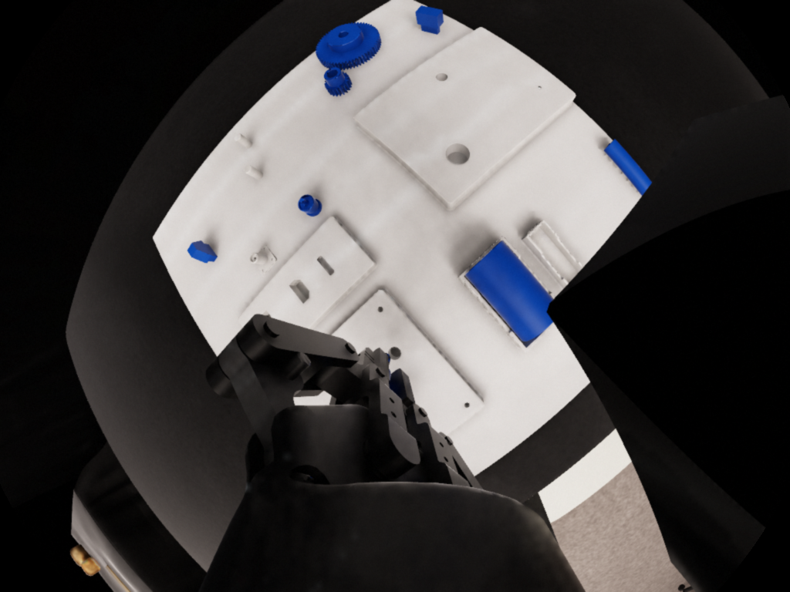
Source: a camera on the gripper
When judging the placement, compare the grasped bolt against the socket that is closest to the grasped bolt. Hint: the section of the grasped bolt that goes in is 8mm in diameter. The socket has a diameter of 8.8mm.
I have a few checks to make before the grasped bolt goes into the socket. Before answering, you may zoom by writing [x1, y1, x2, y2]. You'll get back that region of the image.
[340, 310, 440, 410]
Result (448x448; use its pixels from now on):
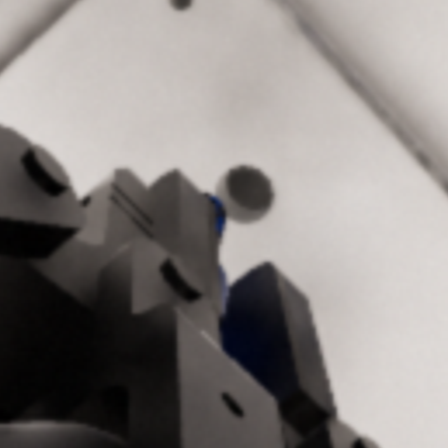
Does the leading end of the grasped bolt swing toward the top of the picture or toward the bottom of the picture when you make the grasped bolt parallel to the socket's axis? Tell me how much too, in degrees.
Unclear from this view: somewhere between 8° down and 67° down. A closer look or another angle would help.
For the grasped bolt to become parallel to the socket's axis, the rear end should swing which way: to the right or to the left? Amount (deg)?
Can't tell exactly from this view: somewhere between 41° left and 18° right. A closer look or another angle would help.
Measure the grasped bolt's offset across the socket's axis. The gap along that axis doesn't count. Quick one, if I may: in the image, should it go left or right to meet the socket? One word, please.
right
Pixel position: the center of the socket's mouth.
(244, 194)
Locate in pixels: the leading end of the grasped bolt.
(198, 214)
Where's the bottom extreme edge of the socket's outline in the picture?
(244, 222)
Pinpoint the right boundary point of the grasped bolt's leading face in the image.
(226, 214)
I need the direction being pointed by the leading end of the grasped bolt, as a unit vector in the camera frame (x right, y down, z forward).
[0.08, -0.26, 0.96]
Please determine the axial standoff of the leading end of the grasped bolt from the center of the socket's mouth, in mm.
14.4 mm
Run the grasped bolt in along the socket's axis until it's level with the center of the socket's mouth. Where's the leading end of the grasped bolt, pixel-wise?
(217, 194)
